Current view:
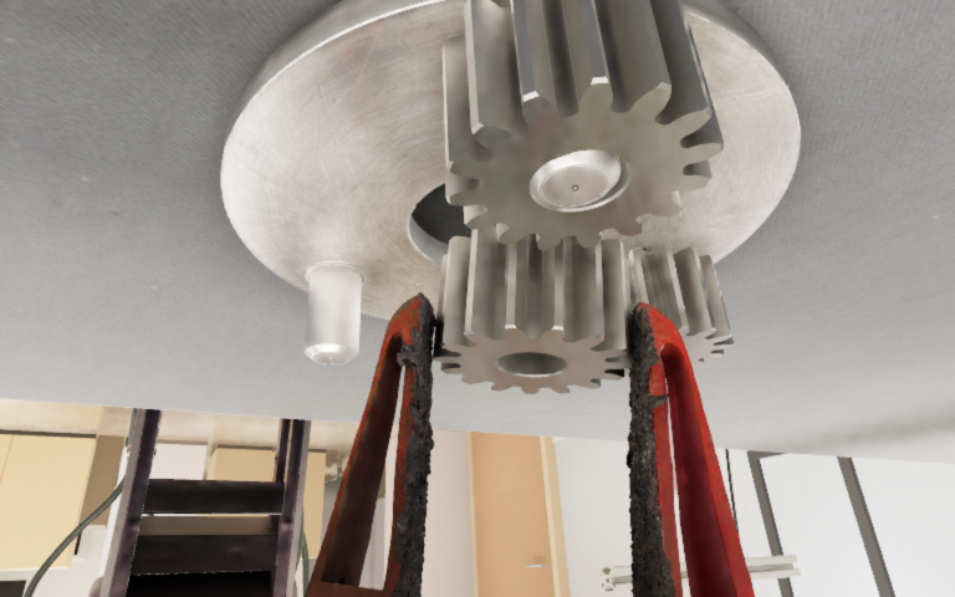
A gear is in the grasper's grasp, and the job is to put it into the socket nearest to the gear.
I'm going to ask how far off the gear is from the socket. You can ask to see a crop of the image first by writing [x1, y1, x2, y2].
[380, 10, 780, 410]
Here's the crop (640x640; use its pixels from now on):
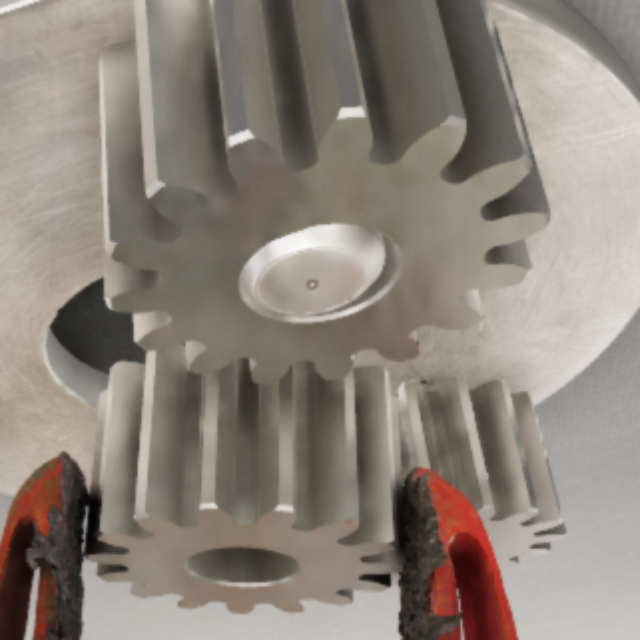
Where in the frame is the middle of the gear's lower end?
[246, 404]
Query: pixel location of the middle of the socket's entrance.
[203, 350]
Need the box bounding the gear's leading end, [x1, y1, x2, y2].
[100, 321, 396, 466]
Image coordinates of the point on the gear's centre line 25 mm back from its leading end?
[242, 567]
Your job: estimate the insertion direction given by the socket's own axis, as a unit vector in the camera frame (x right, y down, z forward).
[-0.05, -0.91, 0.42]
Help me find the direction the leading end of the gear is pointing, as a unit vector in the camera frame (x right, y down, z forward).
[0.06, -0.90, 0.43]
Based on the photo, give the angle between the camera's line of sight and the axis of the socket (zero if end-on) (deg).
58.4°
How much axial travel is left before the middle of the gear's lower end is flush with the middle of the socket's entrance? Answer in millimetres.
15.6 mm
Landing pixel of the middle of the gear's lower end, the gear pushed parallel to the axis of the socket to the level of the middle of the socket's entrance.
[236, 315]
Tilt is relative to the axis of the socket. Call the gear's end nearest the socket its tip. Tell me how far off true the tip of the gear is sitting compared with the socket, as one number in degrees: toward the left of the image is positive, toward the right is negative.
-6.3°
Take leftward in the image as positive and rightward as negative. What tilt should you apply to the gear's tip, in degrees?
6.3°
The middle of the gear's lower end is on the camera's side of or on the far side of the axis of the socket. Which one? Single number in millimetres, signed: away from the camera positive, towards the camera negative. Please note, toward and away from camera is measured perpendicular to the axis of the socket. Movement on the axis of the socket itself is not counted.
-9.2
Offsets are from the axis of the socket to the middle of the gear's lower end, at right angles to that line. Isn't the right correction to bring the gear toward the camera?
No
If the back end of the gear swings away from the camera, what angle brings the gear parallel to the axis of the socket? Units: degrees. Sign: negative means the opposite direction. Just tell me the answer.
1.5
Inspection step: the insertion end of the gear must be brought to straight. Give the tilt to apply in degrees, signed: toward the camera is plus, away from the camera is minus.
1.5°
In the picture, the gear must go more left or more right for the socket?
More left
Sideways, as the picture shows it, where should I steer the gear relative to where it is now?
Further left
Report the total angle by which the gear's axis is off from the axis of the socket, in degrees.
6.4°
